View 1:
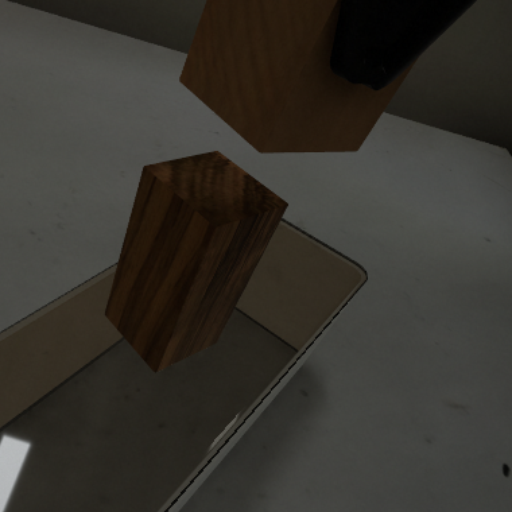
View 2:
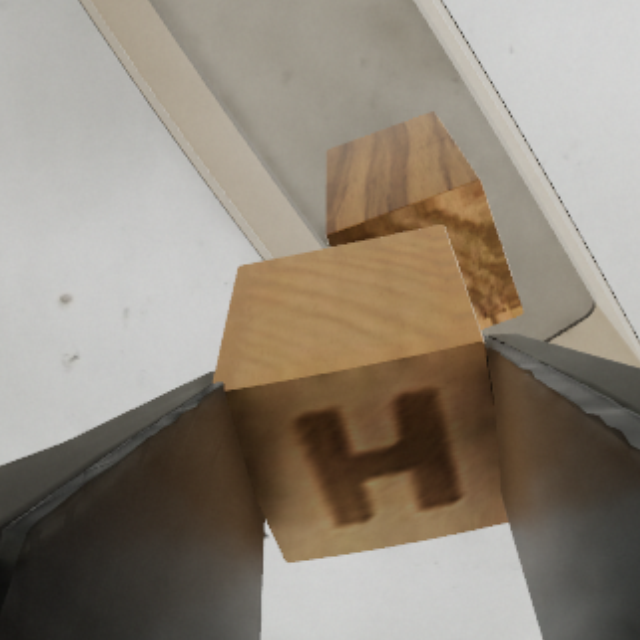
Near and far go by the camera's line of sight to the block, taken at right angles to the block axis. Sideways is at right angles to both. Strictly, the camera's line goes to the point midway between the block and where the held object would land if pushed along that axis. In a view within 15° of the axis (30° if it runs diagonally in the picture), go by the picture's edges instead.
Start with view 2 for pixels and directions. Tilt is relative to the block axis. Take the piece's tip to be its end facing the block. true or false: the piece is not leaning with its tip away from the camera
true

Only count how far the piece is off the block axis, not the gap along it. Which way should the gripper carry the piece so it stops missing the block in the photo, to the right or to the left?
It should carry it to the right.

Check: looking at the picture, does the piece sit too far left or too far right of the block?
Too far left

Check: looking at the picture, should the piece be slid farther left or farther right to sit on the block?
Farther right

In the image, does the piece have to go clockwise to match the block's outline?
No.

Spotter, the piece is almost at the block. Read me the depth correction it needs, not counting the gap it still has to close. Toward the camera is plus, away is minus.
-6.0 mm

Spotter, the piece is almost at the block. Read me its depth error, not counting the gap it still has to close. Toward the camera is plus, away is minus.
+6.0 mm

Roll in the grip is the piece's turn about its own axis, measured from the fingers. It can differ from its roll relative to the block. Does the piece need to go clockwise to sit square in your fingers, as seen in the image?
Yes
